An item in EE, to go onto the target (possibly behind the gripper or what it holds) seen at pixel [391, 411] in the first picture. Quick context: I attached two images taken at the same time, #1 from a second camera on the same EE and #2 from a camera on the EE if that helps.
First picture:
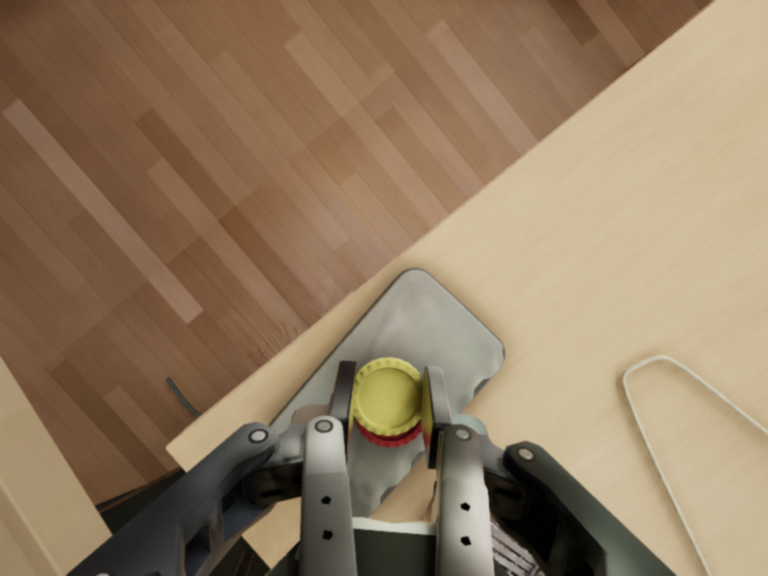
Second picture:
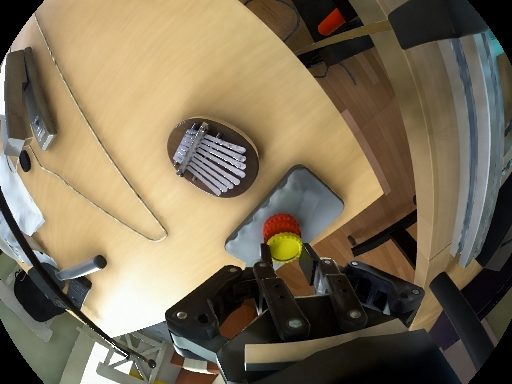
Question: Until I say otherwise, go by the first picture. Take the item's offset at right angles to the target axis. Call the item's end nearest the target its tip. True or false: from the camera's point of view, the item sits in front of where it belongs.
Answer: True
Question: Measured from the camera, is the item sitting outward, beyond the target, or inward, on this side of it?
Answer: Inward
